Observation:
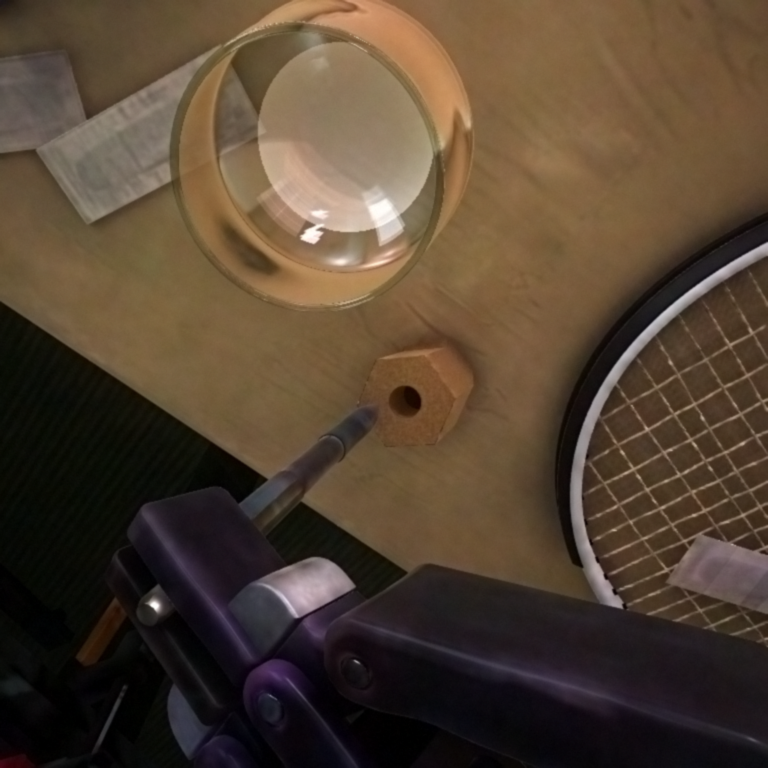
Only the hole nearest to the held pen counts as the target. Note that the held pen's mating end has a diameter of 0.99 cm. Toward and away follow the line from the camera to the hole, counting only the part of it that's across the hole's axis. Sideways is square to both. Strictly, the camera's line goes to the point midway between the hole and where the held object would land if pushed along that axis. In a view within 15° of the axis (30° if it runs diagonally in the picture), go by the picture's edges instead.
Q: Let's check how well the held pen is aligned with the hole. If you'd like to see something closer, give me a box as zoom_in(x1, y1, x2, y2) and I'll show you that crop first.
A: zoom_in(330, 340, 450, 460)
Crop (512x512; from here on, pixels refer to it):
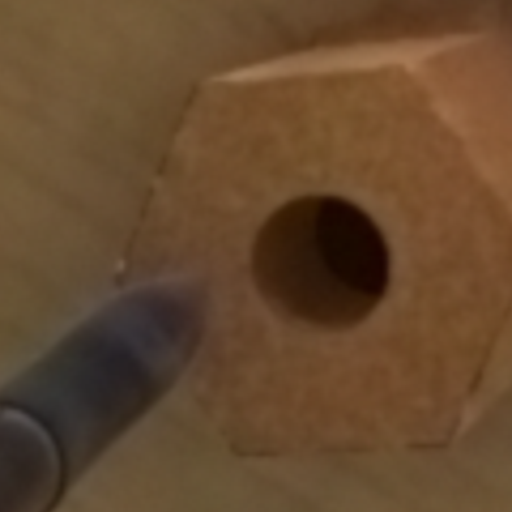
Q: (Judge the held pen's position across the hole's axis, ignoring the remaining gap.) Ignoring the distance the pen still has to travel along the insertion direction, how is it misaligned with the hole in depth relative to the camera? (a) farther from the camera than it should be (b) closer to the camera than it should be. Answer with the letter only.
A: a
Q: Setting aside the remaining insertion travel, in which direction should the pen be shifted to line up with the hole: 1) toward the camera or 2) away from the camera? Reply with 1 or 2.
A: 1
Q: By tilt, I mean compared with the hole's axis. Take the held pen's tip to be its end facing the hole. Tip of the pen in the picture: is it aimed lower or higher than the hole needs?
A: higher
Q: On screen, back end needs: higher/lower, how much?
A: Higher, 5.5°
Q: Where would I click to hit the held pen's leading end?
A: (203, 284)
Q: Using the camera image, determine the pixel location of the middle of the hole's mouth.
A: (319, 264)
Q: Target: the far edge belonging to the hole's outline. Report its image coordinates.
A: (259, 297)
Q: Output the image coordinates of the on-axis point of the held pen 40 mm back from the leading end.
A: (51, 420)
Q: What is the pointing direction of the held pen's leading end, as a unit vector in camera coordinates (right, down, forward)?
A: [0.28, -0.23, 0.93]
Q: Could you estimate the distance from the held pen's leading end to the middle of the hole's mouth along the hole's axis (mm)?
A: 15.8 mm
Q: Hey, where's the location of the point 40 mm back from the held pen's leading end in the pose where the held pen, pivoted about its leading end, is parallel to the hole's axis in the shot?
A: (40, 369)
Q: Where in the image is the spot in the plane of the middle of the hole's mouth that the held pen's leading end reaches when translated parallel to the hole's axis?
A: (254, 257)
